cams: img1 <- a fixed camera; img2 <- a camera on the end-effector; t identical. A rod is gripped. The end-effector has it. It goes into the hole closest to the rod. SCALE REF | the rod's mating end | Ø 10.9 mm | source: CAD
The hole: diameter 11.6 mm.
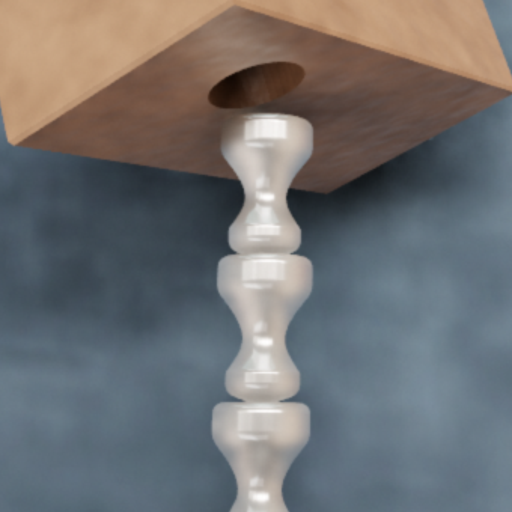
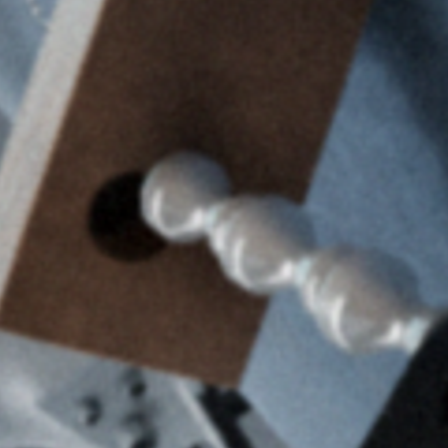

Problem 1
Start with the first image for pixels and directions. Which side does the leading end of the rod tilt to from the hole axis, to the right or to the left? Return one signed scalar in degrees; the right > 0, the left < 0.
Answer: 17

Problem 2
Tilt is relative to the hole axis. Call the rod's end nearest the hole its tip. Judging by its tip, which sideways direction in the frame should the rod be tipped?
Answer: Left

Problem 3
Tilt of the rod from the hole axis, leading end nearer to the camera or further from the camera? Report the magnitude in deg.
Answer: 8° nearer

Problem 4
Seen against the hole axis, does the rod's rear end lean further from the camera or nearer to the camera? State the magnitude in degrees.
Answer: 8° further

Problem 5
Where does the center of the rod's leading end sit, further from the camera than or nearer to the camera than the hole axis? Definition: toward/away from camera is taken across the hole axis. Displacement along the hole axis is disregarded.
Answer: further
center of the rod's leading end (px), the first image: [267, 121]
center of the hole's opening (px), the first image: [256, 85]
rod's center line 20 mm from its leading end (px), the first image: [263, 292]
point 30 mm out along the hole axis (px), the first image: [330, 335]
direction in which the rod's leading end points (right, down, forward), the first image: [0.01, -0.95, 0.31]
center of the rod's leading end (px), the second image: [176, 191]
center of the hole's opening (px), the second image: [133, 217]
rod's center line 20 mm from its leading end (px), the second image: [280, 250]
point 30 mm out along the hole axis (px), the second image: [216, 285]
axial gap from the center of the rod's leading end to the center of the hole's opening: 2 mm
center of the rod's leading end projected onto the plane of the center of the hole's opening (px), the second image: [170, 187]
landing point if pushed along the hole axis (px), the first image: [262, 104]

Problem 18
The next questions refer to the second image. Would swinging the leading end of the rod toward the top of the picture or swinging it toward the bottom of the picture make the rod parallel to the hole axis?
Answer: down
